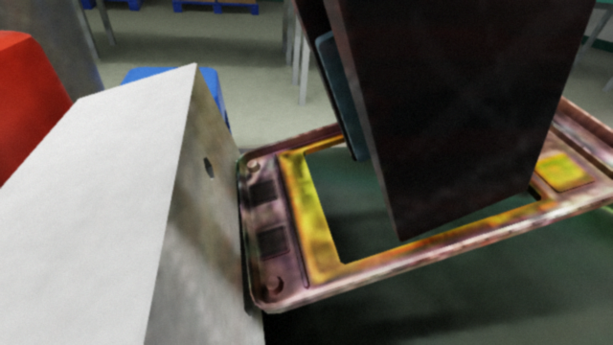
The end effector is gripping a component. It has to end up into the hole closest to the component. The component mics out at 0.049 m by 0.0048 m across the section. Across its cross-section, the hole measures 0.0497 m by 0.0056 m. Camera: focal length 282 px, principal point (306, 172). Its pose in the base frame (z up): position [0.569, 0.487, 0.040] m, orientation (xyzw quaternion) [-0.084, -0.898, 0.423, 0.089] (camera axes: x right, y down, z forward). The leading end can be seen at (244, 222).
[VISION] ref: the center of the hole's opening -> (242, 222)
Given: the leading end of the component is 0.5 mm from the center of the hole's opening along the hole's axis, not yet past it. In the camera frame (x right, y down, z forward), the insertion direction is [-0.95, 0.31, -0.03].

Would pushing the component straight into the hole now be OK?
No. Twist the component 8° clockwise, as seen from its rear end. Then push it straight in.
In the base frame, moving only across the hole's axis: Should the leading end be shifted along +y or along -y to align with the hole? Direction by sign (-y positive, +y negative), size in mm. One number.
0.1
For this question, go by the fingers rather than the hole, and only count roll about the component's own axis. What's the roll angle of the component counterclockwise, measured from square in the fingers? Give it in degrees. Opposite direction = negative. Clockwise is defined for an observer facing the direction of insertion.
9
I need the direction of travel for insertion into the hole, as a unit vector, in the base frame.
[0.95, 0.00, -0.31]
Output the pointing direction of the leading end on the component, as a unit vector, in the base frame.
[0.95, -0.01, -0.31]
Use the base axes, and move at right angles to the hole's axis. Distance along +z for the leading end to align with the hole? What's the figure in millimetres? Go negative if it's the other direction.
0.1
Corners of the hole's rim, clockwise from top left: (235, 160), (241, 172), (253, 321), (244, 310)
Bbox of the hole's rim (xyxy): [235, 160, 253, 321]
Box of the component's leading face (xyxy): [234, 159, 257, 309]
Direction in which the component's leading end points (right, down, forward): [-0.95, 0.31, -0.01]
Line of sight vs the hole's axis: 76°
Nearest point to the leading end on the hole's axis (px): (244, 222)
